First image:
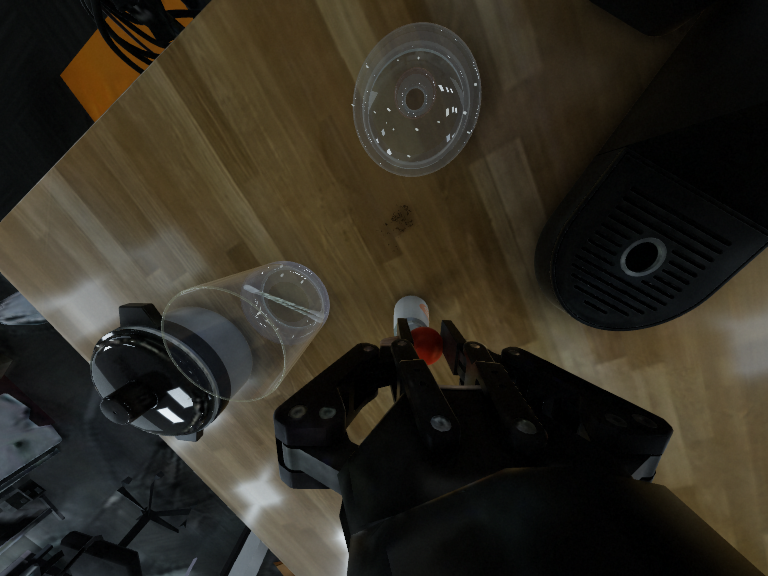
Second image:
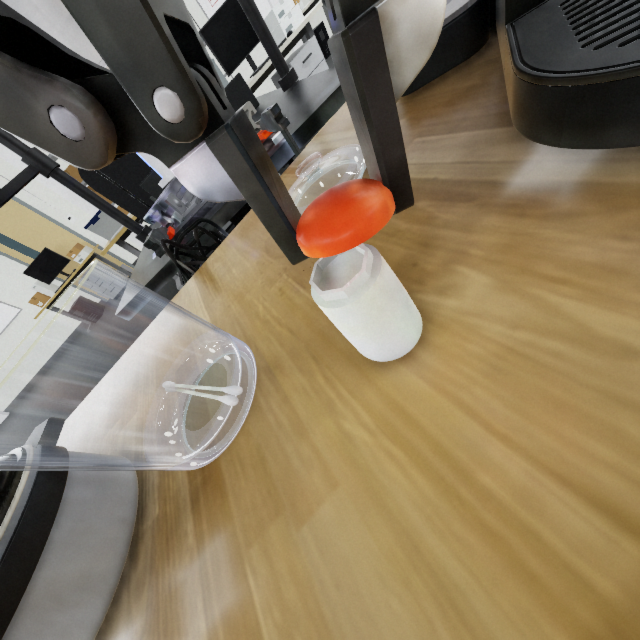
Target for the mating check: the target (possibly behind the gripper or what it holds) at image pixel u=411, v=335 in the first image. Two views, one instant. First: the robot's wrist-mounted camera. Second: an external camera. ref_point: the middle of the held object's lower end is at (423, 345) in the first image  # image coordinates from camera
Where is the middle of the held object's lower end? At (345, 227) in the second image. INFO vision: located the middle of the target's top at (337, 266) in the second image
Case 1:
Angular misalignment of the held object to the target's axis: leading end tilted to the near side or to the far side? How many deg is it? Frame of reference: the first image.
9.6° to the far side
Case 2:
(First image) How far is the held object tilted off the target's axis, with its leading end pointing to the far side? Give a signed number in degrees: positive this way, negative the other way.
9.6
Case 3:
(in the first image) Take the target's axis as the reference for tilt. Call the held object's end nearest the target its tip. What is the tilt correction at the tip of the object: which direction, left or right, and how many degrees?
Right, 7.9°
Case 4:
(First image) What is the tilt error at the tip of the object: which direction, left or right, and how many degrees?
Left, 7.9°
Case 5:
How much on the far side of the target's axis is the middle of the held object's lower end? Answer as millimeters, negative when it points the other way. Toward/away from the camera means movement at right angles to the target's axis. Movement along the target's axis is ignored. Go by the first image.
1.4
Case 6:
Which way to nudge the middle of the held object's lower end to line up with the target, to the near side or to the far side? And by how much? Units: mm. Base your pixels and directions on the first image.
1.4 mm to the near side
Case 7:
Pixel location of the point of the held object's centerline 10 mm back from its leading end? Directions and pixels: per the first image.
(425, 350)
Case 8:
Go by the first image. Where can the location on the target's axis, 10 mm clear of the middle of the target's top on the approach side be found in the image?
(410, 342)
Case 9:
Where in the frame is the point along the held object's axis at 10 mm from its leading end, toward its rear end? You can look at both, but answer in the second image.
(331, 194)
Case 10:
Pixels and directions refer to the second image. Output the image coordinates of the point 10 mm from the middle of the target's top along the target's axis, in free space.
(321, 246)
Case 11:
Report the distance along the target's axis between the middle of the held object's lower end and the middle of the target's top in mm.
11.4 mm
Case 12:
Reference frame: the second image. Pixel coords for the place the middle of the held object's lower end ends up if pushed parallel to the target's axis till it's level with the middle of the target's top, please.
(361, 253)
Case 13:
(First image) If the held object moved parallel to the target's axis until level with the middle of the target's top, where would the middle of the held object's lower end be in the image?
(422, 337)
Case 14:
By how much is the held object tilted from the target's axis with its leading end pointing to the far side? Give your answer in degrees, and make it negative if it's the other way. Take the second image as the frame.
-8.9
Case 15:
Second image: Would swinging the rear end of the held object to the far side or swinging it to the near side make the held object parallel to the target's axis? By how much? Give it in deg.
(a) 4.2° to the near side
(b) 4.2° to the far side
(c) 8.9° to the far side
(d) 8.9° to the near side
d
